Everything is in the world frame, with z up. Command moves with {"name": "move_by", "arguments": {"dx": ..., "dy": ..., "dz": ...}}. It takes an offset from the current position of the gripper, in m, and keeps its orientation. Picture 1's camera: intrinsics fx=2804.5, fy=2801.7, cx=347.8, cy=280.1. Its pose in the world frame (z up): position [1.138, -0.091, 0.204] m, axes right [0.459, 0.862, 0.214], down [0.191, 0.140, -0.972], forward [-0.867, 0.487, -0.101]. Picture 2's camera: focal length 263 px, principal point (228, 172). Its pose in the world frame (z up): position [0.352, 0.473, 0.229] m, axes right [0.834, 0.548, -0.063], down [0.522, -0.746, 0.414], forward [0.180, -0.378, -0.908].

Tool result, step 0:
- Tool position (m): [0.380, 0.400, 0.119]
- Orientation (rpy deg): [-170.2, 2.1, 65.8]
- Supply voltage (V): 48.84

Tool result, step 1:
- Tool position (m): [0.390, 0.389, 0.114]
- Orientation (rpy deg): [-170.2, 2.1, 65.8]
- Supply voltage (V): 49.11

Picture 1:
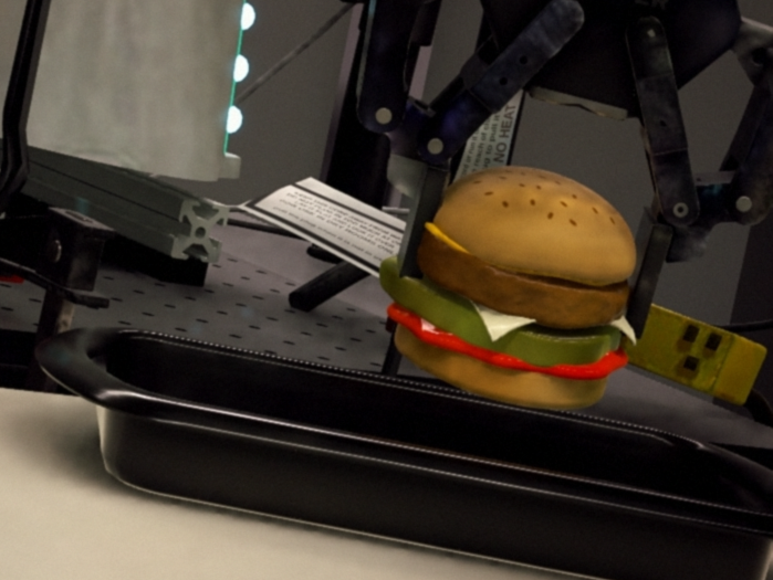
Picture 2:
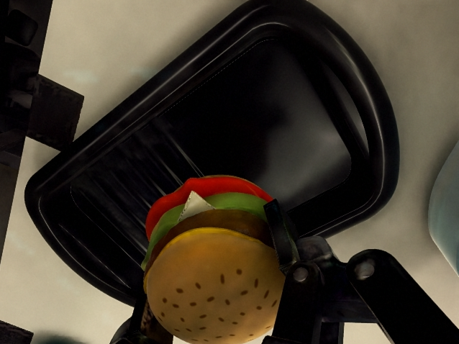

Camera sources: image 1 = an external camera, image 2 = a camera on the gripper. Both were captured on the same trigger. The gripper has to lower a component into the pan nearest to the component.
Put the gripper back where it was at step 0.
{"name": "move_by", "arguments": {"dx": -0.010, "dy": 0.011, "dz": 0.005}}
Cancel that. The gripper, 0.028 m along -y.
{"name": "move_by", "arguments": {"dx": 0.000, "dy": -0.028, "dz": 0.000}}
